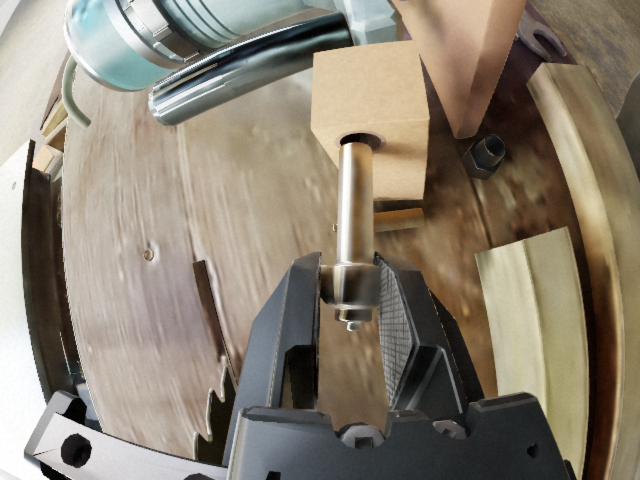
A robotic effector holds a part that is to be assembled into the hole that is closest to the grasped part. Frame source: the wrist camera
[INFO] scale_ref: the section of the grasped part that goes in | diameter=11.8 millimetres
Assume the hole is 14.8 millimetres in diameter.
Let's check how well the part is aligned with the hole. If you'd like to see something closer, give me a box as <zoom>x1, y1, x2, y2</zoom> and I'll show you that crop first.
<zoom>290, 100, 450, 260</zoom>
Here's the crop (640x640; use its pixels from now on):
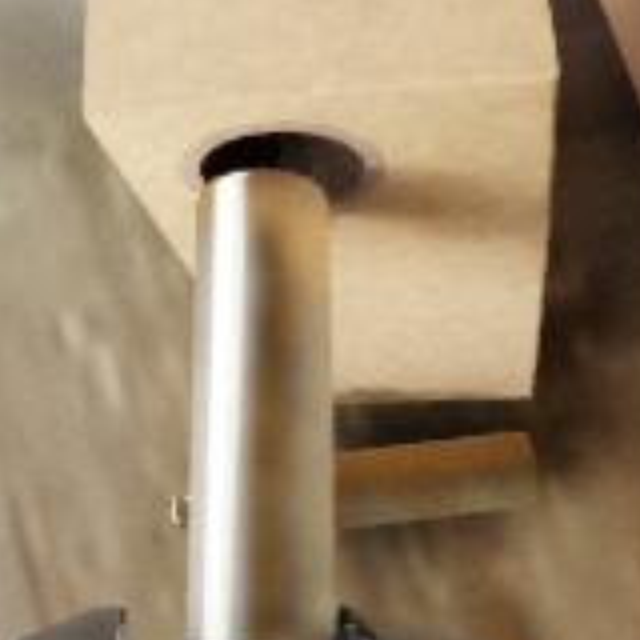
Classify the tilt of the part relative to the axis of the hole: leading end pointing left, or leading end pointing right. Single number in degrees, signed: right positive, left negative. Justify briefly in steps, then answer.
Leading end at x=262, y=198
30 mm back along its center line: x=260, y=517
If it were straight, that would be at x=264, y=523
The difference has a component of 3.6 px left
At about 11.9 px/mm, that's 3.6 / 11.9 = 0.3 mm
Its tail end leans asin(0.3 / 30) = 1° that way, so its leading end points right
=> 1
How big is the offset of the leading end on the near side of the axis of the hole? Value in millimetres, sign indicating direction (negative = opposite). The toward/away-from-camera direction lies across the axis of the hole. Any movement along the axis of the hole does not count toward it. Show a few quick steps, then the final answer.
Leading end at x=262, y=198, hole at x=282, y=170
Gap along the axis ≈ 1.8 mm
Pushed straight in, it lands at x=261, y=181
Its miss has a component of 11.4 px to the far side
Scale that way ≈ 4.8 px/mm
Offset = 11.4 / 4.8 = 2.4 mm
=> -2.4
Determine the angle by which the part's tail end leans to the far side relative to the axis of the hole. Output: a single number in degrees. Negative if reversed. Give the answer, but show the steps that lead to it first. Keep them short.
If it were straight, the part would be seen about 65° from end-on
It's seen about 61° from end-on
Its tail end leans 65 - 61 = 4° to the near side, so its leading end points to the far side
=> -4
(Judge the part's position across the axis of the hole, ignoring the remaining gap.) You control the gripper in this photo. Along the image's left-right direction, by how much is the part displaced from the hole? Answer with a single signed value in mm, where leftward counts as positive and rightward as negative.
+1.9 mm
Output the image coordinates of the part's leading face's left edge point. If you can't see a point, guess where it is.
x=196, y=199
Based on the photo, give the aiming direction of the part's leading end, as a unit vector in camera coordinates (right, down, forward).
[0.04, -0.98, 0.21]
